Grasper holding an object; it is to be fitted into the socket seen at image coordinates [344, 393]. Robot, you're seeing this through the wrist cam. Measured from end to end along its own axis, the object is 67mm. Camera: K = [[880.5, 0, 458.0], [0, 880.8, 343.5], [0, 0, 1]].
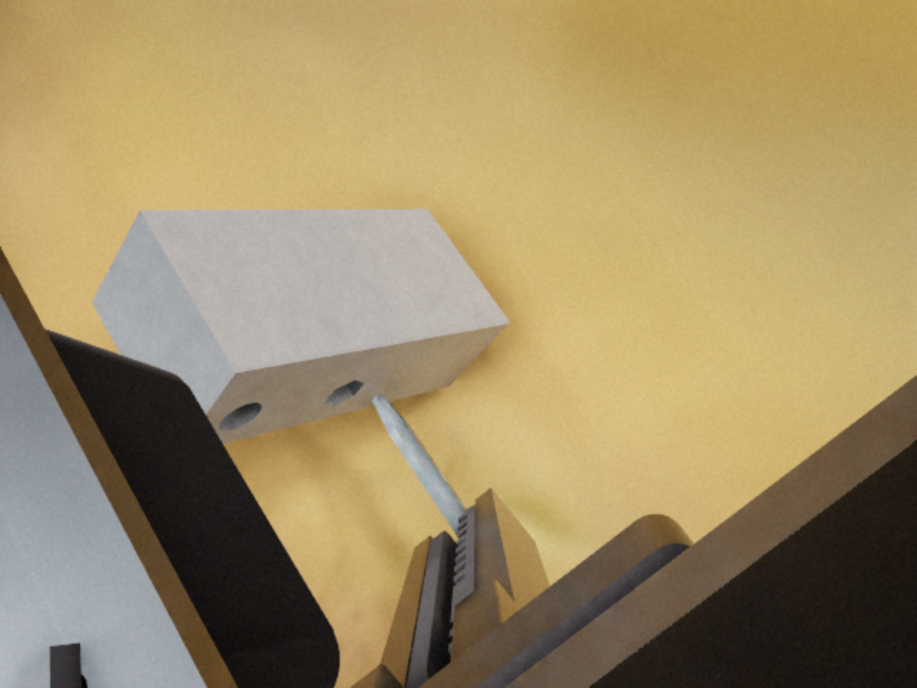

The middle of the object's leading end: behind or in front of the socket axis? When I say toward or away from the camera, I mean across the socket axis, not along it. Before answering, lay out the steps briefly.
Leading end at (377, 397), socket at (344, 393)
Gap along the axis ≈ 1.6 mm
Pushed straight in, it lands at (373, 391)
Its miss has a component of 14.1 px away from the viewer
Scale that way ≈ 1.75 px/mm
Offset = 14.1 / 1.75 = 8.1 mm
Answer: behind

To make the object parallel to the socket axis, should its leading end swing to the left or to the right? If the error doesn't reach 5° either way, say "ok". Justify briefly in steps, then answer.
Leading end at (377, 397)
20 mm back along its center line: (434, 480)
If it were straight, that would be at (433, 484)
The difference has a component of 2.2 px to the right
At about 5.46 px/mm, that's 2.2 / 5.46 = 0.4 mm
Its back end leans asin(0.4 / 20) = 1° that way, so its leading end points to the left
Answer: ok

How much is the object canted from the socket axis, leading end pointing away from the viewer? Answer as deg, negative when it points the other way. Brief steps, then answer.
If it were straight, the object would be seen about 72° from end-on
It's seen about 67° from end-on
Its back end leans 72 - 67 = 5° toward the viewer, so its leading end points away from the viewer
Answer: 5

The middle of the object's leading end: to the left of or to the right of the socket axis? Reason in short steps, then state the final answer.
Leading end at (377, 397), socket at (344, 393)
Gap along the axis ≈ 1.6 mm
Pushed straight in, it lands at (373, 391)
Its miss has a component of 25.5 px to the right
Scale that way ≈ 5.36 px/mm
Offset = 25.5 / 5.36 = 4.8 mm
Answer: right
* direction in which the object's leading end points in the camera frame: [-0.55, -0.74, 0.39]
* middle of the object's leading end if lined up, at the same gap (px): (348, 400)
